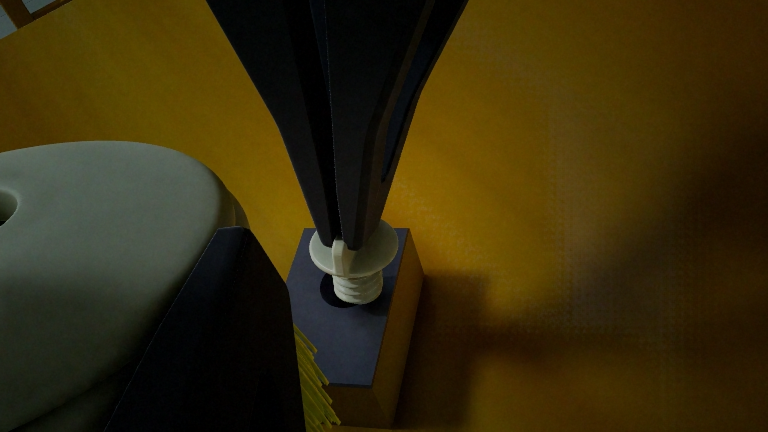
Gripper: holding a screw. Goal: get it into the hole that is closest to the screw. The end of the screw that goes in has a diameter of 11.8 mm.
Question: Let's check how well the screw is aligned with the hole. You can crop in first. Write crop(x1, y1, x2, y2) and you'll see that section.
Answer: crop(290, 240, 430, 380)
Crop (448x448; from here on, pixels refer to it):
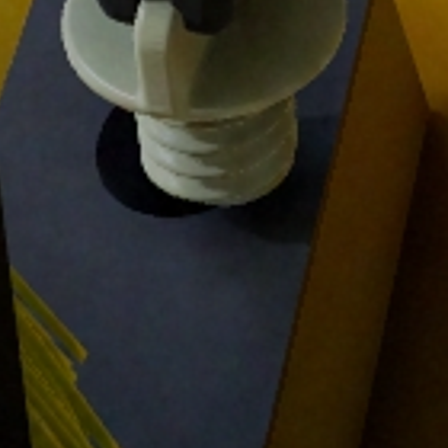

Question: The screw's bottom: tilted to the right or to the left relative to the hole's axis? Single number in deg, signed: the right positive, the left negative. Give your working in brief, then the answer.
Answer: Bottom at x=219, y=158
10 mm back along its center line: x=207, y=63
If it were straight, that would be at x=183, y=76
The difference has a component of 27.1 px to the right
At about 13.87 px/mm, that's 27.1 / 13.87 = 2.0 mm
Its top leans asin(2.0 / 10) = 12° that way, so its bottom points to the left
Answer: -12

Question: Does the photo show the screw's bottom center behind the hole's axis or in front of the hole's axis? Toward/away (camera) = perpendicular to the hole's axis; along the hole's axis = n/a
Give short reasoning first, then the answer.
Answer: Bottom at x=219, y=158, hole at x=187, y=137
Gap along the axis ≈ 2.8 mm
Pushed straight in, it lands at x=228, y=180
Its miss has a component of 55.4 px toward the viewer
Scale that way ≈ 10.04 px/mm
Offset = 55.4 / 10.04 = 5.5 mm
Answer: In front
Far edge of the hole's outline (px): x=159, y=72
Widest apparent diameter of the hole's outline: 192 px
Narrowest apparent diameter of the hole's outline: 145 px
